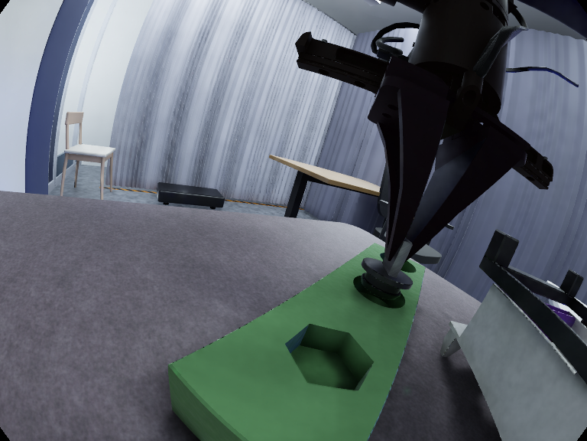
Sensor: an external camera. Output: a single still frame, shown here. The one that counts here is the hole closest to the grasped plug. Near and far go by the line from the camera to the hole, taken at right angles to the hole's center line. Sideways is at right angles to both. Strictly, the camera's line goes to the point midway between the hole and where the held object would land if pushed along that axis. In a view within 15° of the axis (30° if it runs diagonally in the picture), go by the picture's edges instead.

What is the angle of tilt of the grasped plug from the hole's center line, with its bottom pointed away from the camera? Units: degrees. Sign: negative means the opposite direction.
-6
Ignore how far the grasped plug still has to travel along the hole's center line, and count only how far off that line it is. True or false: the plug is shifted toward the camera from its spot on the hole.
True
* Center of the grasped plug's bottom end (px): (378, 289)
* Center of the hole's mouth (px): (379, 290)
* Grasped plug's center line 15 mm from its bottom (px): (391, 265)
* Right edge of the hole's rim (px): (405, 303)
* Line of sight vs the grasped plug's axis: 72 degrees
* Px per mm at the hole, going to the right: 1.8
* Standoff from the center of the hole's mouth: 1.2 mm
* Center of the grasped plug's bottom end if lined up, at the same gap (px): (380, 288)
